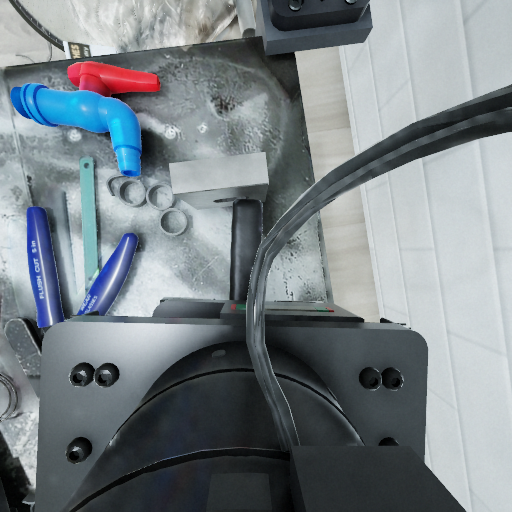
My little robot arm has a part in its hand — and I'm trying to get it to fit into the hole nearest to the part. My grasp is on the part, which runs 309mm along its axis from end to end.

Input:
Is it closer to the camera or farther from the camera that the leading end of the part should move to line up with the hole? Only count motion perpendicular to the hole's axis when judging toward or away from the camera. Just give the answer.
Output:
farther
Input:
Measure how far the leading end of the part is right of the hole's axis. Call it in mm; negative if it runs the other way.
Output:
+11
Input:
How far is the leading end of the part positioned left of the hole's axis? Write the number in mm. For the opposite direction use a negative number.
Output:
-11
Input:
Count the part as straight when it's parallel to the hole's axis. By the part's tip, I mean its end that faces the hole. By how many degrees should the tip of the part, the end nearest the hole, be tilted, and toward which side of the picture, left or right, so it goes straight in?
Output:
9° to the left
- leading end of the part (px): (247, 199)
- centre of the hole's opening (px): (231, 199)
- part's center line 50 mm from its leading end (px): (245, 273)
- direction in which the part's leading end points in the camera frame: [0.04, -1.00, -0.03]
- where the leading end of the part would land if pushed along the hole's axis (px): (247, 193)
